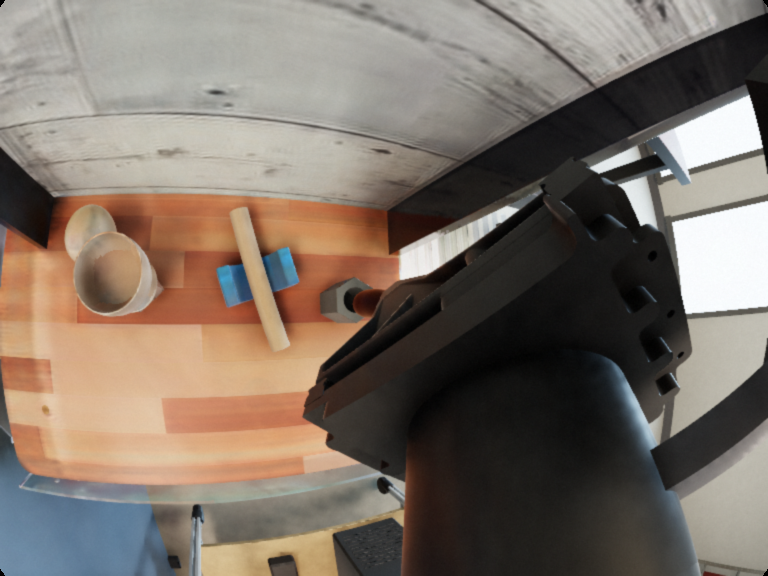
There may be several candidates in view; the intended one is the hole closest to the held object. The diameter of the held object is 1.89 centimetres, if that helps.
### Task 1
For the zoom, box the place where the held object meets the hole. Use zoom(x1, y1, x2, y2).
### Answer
zoom(310, 250, 410, 350)
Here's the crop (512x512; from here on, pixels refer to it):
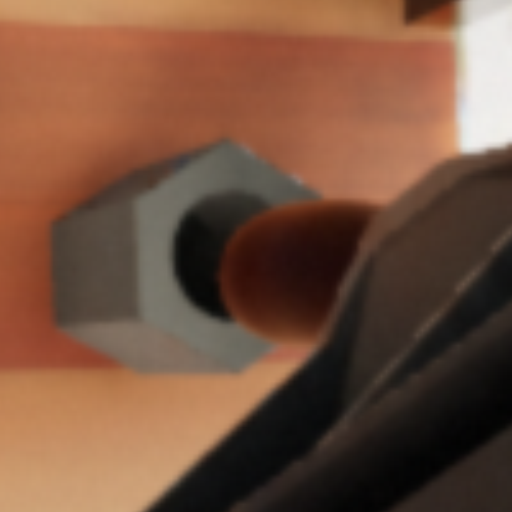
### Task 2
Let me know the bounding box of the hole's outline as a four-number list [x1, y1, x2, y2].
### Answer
[172, 189, 294, 321]
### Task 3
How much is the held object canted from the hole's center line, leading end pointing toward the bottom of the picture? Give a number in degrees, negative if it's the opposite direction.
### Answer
-2
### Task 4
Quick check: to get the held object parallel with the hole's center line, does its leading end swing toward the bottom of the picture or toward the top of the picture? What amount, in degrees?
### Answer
2° down
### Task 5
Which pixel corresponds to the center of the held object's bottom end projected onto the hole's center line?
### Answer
(305, 243)
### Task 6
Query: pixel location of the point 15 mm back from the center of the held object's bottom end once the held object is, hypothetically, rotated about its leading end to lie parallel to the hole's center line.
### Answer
(324, 270)
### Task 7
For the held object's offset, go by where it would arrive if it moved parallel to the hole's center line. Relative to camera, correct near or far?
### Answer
Far
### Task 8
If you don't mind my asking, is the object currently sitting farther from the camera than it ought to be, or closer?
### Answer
closer
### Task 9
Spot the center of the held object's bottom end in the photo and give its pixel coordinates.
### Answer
(276, 276)
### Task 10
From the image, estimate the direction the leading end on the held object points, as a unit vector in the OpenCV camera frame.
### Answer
[-0.43, 0.06, 0.90]
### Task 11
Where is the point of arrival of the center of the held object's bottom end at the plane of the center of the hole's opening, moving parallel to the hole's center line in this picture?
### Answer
(207, 286)
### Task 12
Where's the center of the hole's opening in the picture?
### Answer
(234, 255)
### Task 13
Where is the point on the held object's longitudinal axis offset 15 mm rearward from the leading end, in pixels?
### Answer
(321, 274)
